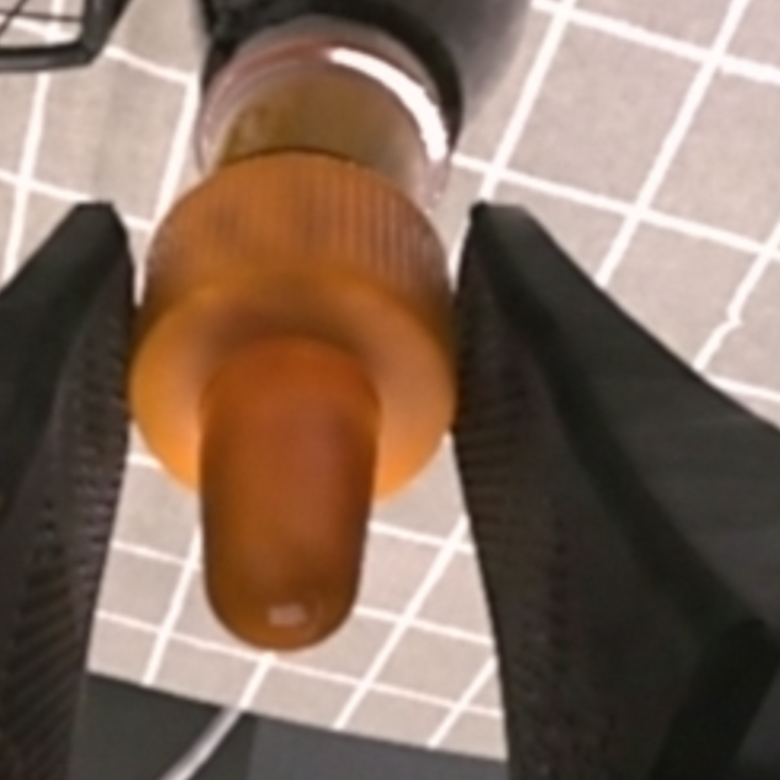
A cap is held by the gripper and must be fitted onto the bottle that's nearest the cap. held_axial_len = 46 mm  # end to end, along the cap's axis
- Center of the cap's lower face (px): [296, 290]
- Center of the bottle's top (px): [301, 243]
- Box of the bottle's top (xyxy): [188, 145, 416, 331]
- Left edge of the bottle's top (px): [187, 218]
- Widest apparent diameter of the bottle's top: 231 px
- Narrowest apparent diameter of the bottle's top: 182 px
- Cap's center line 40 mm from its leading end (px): [278, 571]
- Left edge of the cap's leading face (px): [143, 262]
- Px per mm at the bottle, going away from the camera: 7.3
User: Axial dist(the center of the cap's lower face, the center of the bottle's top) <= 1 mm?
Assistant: No
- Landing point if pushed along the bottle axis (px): [306, 243]
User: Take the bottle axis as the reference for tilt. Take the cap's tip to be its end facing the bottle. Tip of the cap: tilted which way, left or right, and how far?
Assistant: 5° to the left
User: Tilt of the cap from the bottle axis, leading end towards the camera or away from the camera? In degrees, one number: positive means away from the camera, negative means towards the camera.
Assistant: +7
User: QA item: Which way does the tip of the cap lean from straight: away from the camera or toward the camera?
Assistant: The tip leans 7° away from the camera.
